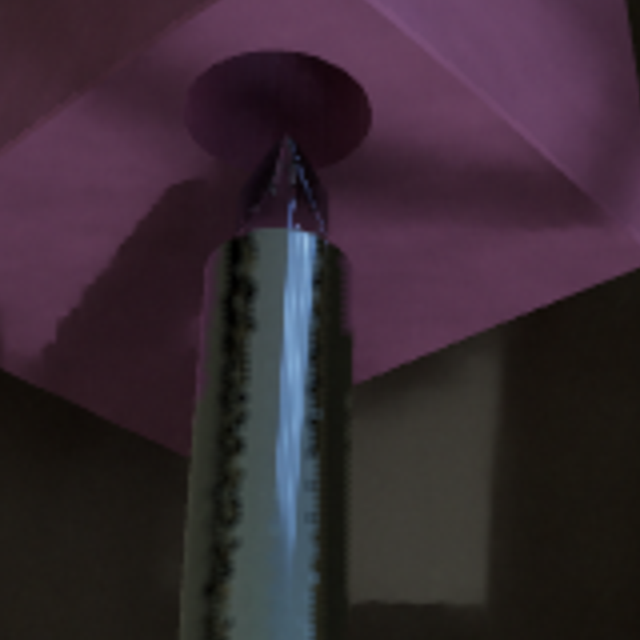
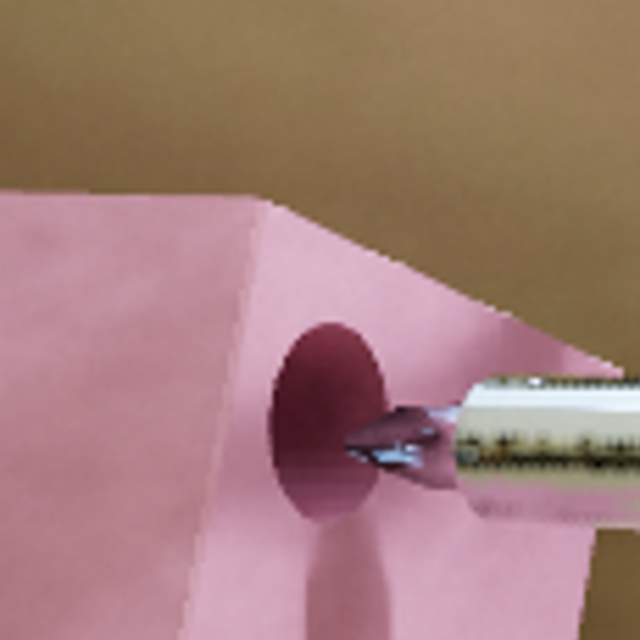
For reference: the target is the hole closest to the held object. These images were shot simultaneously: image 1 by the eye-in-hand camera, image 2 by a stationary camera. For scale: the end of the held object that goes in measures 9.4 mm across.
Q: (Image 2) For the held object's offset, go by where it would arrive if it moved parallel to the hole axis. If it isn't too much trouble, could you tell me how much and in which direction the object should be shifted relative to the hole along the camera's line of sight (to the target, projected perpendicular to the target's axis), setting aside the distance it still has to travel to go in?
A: 1.7 mm toward the camera
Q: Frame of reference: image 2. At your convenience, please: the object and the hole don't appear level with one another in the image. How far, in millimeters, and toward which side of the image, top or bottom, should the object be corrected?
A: Toward the top, 1.4 mm
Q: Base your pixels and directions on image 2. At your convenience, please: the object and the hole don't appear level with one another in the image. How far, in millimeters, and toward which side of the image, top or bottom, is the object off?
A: Toward the bottom, 1.4 mm
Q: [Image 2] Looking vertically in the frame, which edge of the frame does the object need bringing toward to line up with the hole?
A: The top edge
